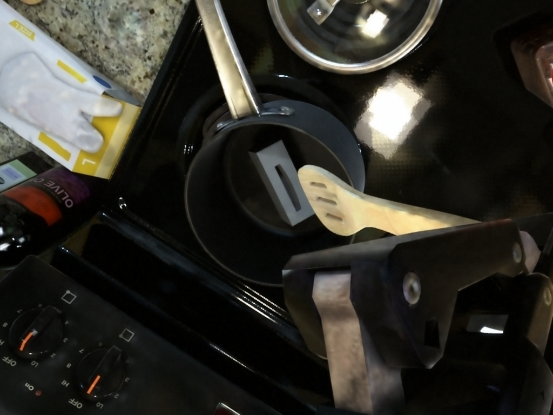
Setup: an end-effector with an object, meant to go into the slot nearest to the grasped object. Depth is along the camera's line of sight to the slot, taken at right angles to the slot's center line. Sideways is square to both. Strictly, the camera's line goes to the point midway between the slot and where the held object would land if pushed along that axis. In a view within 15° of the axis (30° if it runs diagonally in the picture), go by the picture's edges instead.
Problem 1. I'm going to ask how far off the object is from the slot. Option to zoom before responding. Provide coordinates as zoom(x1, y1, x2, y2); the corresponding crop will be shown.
zoom(240, 70, 440, 270)
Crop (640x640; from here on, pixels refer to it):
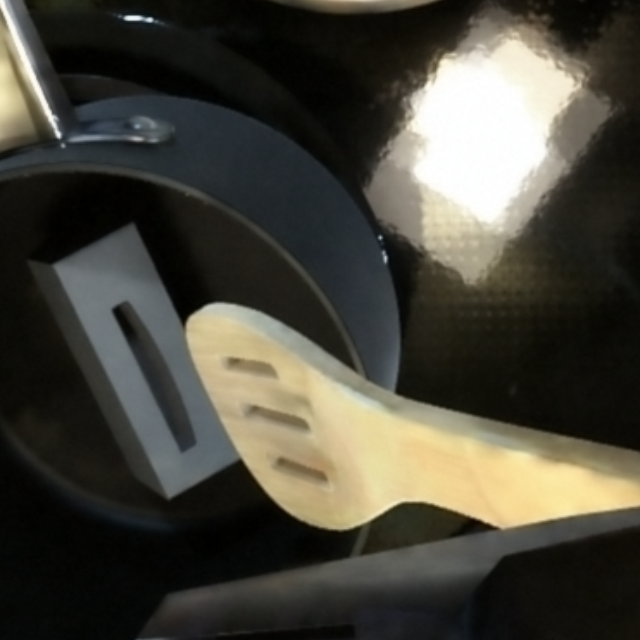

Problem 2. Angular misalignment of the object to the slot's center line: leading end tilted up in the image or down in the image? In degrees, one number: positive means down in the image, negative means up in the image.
+1

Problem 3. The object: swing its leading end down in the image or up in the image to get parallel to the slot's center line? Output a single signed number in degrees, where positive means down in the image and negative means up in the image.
-1

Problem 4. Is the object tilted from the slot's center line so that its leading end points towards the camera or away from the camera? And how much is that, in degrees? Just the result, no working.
1 degree away

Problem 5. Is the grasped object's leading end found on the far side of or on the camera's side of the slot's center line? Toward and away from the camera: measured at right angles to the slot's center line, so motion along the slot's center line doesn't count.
Camera's side

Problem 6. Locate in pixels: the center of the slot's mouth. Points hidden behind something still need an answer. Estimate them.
(158, 375)

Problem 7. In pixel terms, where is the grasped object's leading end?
(219, 395)

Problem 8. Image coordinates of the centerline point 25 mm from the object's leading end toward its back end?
(250, 406)

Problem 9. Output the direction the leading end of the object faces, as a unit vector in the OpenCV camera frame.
[-0.25, -0.13, 0.96]

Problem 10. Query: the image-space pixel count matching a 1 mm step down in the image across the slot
3.0

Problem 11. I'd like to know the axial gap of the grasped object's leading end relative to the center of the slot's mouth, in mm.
101.6

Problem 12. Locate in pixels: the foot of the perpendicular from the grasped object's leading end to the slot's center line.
(264, 419)

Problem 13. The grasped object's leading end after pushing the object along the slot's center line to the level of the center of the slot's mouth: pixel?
(120, 356)
